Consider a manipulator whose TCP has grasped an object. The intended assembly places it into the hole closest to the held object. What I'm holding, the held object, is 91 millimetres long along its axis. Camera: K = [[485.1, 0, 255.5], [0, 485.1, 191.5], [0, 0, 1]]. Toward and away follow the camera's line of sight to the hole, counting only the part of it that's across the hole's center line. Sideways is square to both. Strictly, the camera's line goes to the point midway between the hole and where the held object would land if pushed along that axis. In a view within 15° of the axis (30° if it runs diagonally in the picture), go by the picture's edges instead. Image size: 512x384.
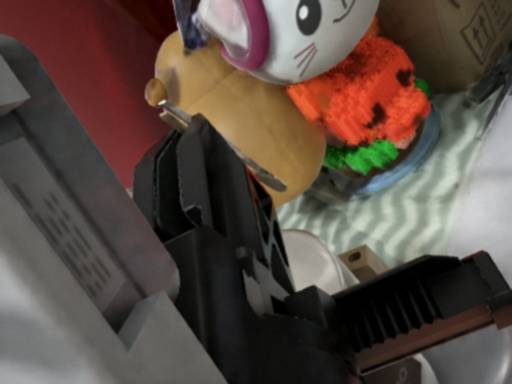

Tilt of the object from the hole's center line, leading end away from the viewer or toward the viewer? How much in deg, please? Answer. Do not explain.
Away, 28°
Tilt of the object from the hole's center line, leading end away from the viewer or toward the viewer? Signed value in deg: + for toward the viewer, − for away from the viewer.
-28
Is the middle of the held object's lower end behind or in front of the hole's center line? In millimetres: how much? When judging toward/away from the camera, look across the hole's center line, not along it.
In front, 4 mm
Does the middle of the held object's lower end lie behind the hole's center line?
No
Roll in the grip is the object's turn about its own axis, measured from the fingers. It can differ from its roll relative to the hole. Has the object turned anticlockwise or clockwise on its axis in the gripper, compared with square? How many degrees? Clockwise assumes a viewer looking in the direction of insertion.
Can't tell exactly from this view: probably between 22° clockwise and 7° anticlockwise. A closer look or another angle would help.
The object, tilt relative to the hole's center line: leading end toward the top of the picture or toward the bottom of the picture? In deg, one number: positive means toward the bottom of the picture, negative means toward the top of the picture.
-5
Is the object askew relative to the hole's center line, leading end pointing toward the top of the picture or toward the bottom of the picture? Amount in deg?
Up, 5°
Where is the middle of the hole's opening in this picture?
(354, 256)
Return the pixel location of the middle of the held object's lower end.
(283, 189)
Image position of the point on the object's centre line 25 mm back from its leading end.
(259, 173)
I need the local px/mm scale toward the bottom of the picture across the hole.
1.9
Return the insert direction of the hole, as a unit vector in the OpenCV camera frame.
[0.64, 0.57, 0.52]
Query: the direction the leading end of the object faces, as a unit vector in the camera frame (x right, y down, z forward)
[0.45, 0.27, 0.85]
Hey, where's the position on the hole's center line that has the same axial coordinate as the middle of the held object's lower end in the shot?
(280, 186)
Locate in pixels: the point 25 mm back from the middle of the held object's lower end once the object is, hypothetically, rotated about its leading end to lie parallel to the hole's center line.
(249, 156)
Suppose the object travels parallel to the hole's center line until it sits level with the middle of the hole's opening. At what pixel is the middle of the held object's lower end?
(358, 260)
